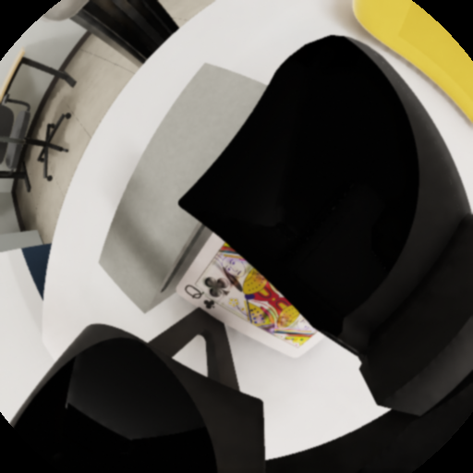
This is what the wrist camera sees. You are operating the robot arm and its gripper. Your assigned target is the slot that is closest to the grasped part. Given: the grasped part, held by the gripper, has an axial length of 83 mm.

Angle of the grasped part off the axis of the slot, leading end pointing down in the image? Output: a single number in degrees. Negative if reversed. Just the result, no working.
+5
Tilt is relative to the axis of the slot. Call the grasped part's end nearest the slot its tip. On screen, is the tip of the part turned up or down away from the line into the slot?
down
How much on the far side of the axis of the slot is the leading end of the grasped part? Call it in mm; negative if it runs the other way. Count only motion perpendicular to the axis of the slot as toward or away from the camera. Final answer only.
+5
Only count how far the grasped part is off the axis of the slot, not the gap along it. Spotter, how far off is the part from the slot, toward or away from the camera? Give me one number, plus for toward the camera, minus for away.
-5 mm
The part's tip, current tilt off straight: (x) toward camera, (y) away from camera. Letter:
x
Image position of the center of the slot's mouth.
(192, 243)
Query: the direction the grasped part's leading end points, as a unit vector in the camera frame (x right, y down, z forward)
[-0.82, -0.57, -0.10]
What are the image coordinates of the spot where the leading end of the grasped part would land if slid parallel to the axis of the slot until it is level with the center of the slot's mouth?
(194, 245)
